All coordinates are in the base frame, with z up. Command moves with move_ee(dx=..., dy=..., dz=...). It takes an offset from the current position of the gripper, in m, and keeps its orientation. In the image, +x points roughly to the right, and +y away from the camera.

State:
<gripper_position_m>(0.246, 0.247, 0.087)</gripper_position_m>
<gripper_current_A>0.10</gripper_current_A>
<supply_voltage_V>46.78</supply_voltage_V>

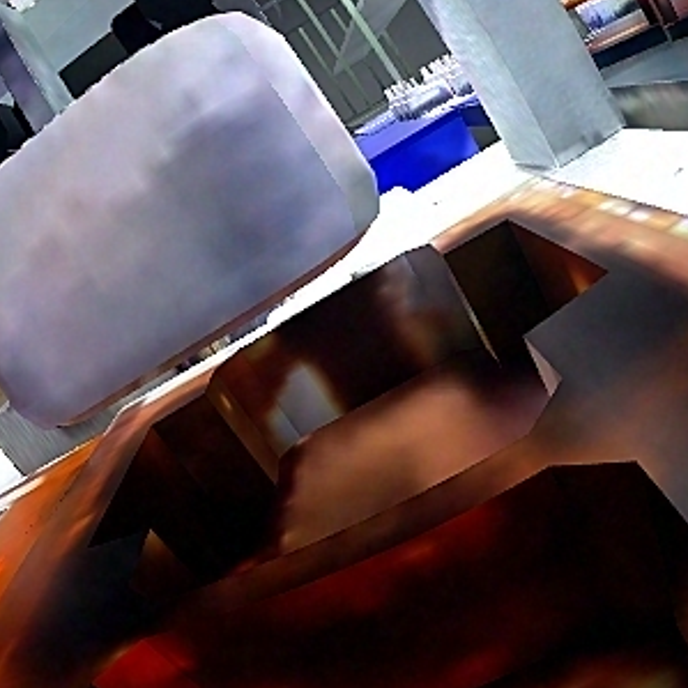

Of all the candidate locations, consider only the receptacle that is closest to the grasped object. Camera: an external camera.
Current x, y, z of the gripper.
(0.246, 0.247, 0.087)
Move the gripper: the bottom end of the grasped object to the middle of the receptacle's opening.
move_ee(dx=0.003, dy=-0.002, dz=-0.020)
